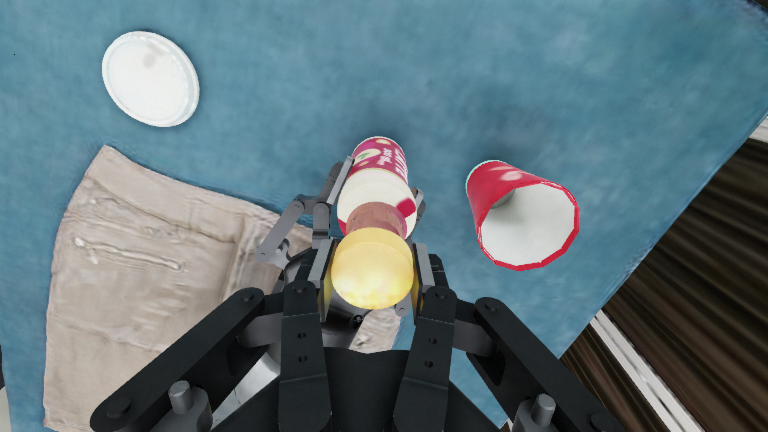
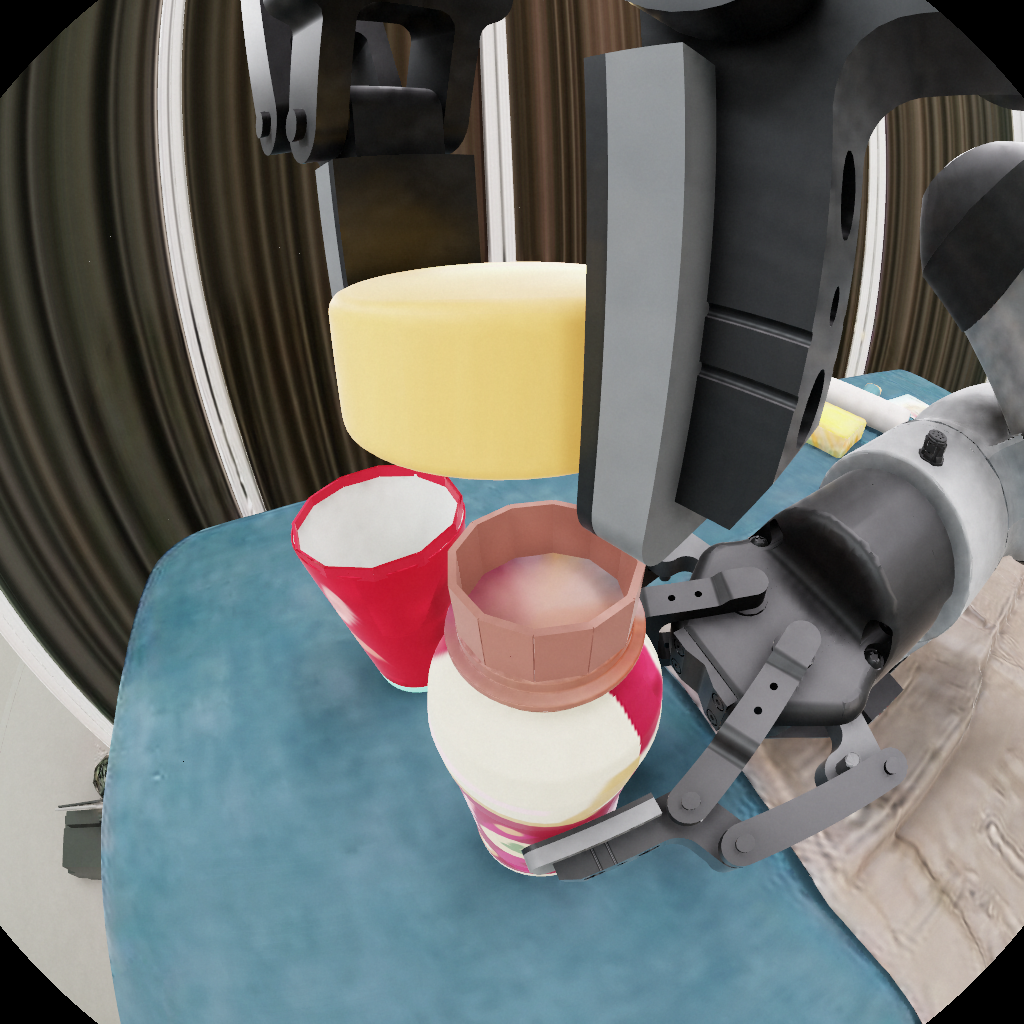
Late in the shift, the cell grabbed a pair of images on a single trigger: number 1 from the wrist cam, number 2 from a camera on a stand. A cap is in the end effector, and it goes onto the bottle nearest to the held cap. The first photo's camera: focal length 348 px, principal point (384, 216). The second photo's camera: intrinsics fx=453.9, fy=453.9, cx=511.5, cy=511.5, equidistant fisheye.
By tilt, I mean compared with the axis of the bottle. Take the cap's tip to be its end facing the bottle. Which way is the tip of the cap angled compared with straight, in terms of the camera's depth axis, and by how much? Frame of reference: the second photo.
Toward the camera, 2°

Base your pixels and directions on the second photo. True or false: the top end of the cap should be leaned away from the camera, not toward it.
False

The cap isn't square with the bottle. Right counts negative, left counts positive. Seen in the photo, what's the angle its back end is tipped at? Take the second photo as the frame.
-2°

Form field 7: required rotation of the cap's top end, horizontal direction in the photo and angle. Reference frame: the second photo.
Left, 2°

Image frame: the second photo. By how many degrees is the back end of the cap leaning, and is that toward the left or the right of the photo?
2°, toward the right.

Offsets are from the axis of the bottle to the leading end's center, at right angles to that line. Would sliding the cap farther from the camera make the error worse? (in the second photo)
No

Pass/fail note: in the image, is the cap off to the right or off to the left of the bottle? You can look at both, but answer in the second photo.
Off to the left

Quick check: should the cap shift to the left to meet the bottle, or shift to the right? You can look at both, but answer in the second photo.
It should shift to the right.
